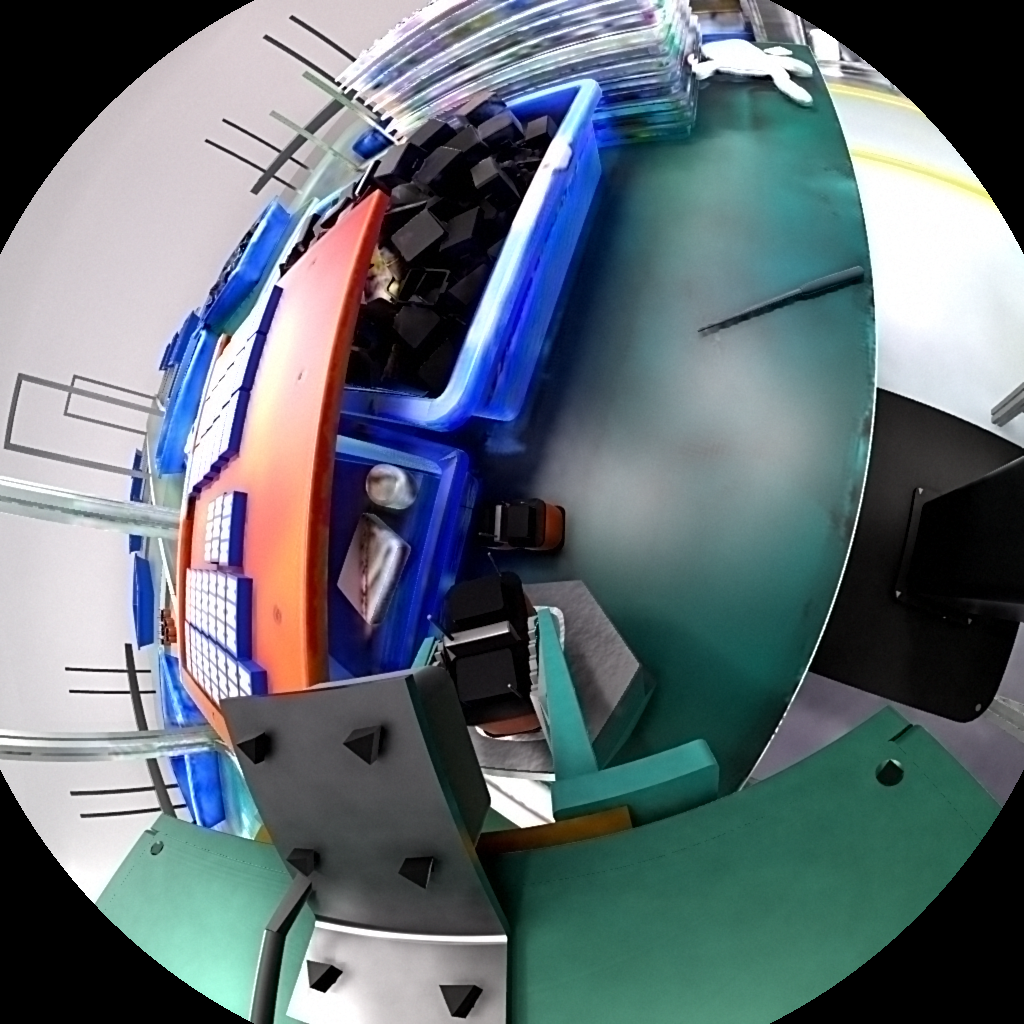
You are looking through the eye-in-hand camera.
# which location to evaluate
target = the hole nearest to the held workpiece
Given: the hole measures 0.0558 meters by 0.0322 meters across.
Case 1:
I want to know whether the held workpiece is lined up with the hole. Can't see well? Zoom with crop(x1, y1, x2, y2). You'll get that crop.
crop(380, 560, 680, 860)
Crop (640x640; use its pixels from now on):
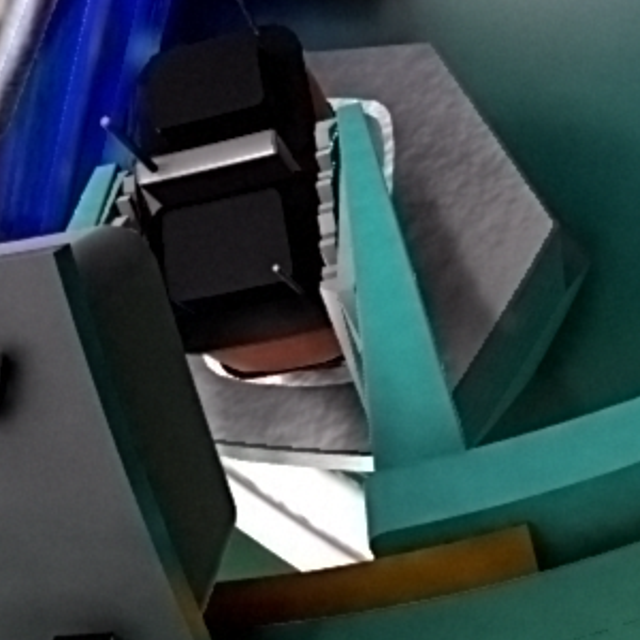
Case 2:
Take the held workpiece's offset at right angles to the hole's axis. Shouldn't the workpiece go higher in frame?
Yes
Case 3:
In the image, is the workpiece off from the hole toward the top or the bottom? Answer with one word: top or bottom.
bottom
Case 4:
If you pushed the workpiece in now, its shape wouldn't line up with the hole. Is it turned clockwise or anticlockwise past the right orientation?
It's turned anticlockwise past it.
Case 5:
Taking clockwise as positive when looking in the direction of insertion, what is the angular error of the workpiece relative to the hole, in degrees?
-15°
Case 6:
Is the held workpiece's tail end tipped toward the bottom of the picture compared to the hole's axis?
yes
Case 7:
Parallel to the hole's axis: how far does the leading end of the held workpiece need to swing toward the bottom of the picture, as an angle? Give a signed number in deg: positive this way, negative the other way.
3
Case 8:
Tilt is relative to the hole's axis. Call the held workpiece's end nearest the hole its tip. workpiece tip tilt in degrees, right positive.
-3
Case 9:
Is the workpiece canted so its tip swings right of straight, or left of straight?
Left
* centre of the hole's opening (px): [300, 234]
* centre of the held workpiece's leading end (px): [280, 233]
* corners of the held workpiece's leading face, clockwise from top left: [192, 129], [331, 93], [386, 351], [224, 384]
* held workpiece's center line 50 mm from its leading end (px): [184, 124]
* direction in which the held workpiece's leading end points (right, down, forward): [0.26, 0.63, 0.73]
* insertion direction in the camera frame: [0.31, 0.66, 0.69]
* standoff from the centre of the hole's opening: 11.5 mm
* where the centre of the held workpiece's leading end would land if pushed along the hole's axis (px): [299, 253]
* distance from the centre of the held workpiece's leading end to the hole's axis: 4.1 mm
